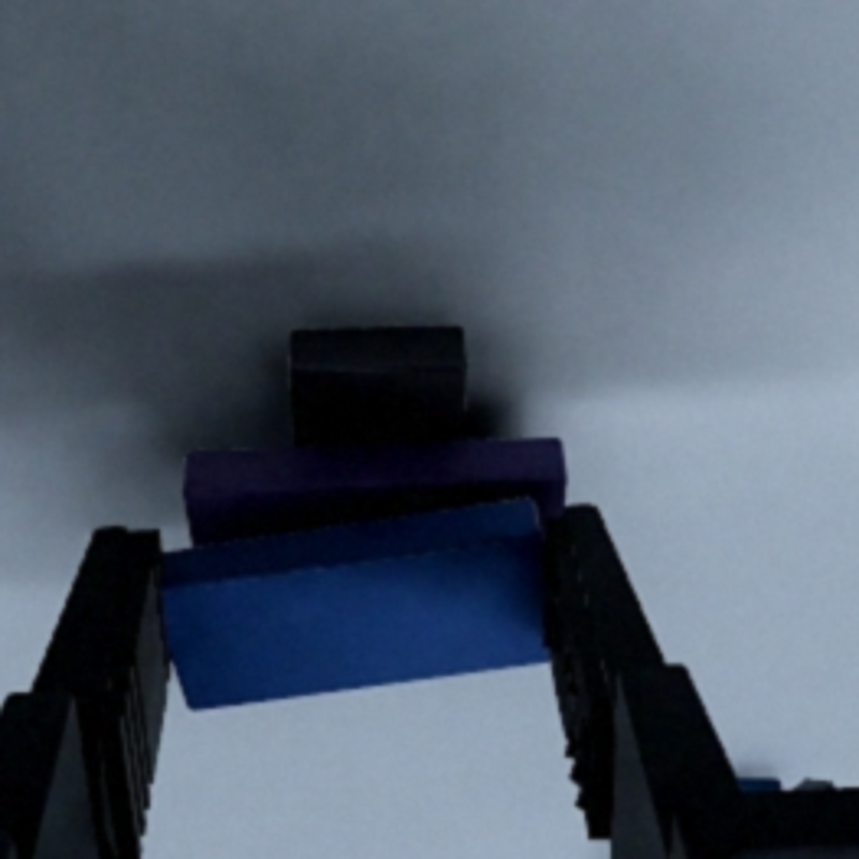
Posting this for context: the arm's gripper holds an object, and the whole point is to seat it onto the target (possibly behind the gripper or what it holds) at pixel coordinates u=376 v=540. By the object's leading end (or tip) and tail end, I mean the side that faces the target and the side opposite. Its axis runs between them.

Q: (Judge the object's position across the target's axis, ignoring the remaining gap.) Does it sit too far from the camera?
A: Yes.
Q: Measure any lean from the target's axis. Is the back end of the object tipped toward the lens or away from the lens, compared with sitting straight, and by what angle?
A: Toward the lens, 13°
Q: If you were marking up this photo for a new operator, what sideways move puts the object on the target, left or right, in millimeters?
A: Right, 3 mm
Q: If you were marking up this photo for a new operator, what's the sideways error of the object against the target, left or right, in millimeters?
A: Left, 3 mm
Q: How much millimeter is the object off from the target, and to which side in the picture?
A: 3 mm to the left
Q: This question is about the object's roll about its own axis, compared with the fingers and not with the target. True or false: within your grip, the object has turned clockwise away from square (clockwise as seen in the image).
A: False
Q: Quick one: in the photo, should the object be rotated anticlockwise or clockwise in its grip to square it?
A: It should be rotated clockwise in its grip.
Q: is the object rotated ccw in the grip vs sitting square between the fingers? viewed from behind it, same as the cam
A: yes
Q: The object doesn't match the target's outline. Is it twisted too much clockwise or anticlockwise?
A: anticlockwise
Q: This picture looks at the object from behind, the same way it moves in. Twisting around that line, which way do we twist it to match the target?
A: Clockwise.
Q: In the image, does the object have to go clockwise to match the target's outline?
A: Yes.
